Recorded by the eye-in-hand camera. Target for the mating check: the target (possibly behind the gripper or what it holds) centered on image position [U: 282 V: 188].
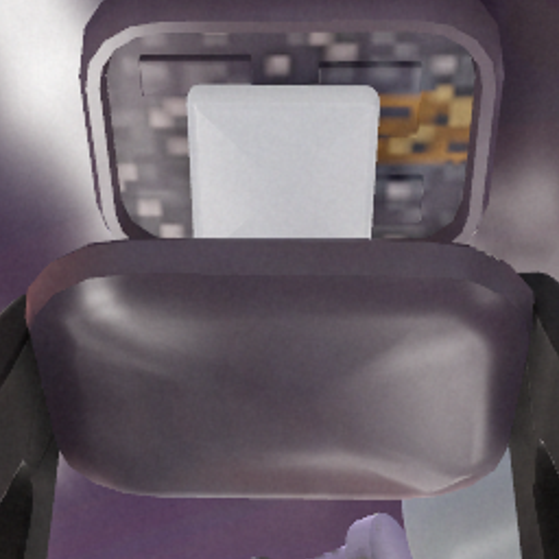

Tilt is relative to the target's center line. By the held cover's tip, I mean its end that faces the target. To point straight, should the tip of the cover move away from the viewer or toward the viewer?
away
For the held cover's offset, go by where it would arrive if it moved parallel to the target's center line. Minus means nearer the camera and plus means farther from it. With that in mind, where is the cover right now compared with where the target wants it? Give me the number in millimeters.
-3.3 mm
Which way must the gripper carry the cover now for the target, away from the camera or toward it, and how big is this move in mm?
Away from the camera, 3.3 mm.
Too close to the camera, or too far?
Too close.
